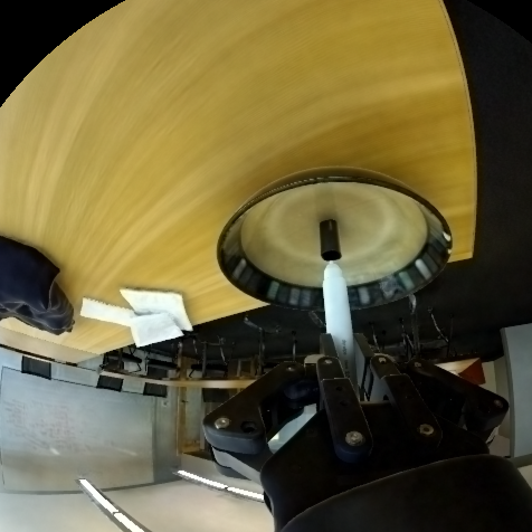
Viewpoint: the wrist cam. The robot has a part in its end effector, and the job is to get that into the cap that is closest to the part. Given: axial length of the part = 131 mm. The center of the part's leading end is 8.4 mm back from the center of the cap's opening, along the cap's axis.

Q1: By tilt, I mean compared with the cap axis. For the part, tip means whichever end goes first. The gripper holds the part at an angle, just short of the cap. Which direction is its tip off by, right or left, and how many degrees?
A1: Left, 2 degrees
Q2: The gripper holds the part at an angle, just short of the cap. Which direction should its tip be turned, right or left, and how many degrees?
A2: Right, 2 degrees
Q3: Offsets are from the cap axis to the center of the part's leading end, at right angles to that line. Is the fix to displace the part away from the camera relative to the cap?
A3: Yes
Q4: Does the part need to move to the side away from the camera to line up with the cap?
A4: Yes
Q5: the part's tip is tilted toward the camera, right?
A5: no
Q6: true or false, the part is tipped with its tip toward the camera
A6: false
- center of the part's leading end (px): x=331, y=261
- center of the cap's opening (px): x=331, y=255
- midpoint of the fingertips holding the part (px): x=340, y=346
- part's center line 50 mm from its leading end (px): x=337, y=310
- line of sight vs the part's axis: 47°
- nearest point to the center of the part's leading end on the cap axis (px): x=331, y=263
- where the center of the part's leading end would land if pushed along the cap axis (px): x=330, y=253
